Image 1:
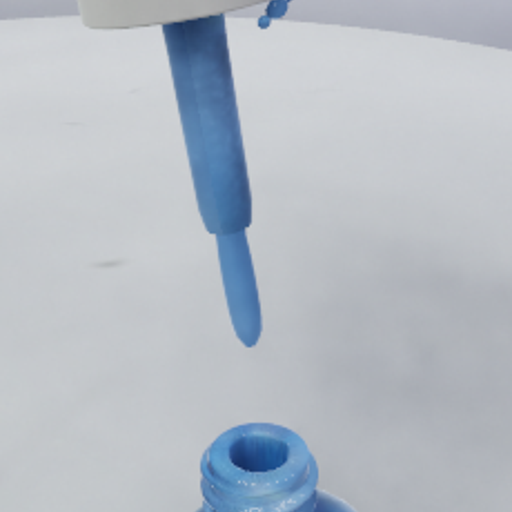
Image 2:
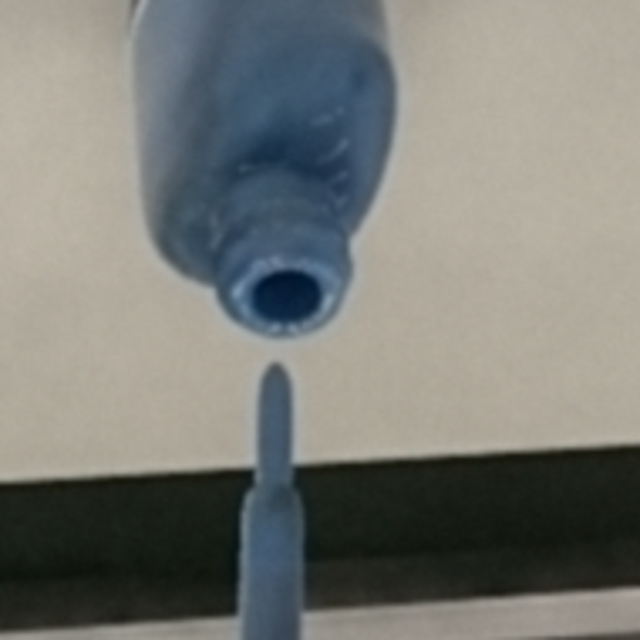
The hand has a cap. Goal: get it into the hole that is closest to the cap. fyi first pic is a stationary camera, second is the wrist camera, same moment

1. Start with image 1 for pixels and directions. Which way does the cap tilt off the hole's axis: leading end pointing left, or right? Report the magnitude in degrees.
Right, 8°
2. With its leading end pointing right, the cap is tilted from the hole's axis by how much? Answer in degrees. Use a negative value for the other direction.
8
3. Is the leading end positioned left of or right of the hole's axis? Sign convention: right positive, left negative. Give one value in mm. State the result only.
-0.7
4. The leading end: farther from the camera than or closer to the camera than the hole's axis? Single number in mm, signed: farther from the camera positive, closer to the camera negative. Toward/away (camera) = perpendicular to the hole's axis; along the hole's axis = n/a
3.2
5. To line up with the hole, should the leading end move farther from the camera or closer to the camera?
Closer
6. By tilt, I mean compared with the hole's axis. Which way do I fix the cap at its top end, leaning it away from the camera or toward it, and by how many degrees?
Away from the camera, 4°
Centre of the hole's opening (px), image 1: (258, 451)
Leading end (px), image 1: (250, 342)
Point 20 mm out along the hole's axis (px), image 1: (258, 280)
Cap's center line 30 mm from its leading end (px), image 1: (197, 49)
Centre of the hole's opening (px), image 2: (286, 297)
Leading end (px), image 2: (276, 366)
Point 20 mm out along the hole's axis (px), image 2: (308, 460)
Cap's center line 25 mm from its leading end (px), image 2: (271, 619)
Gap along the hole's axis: 11.4 mm
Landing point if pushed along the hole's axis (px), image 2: (264, 276)
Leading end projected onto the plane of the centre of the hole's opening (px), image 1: (251, 432)
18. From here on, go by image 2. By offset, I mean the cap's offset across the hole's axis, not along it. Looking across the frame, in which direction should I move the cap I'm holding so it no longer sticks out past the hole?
To the right.
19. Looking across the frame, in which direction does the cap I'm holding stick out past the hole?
To the left.
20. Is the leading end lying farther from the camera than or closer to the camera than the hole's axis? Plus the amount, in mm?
Closer, 2.8 mm
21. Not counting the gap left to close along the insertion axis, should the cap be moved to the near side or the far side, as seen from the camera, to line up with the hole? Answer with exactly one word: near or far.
far
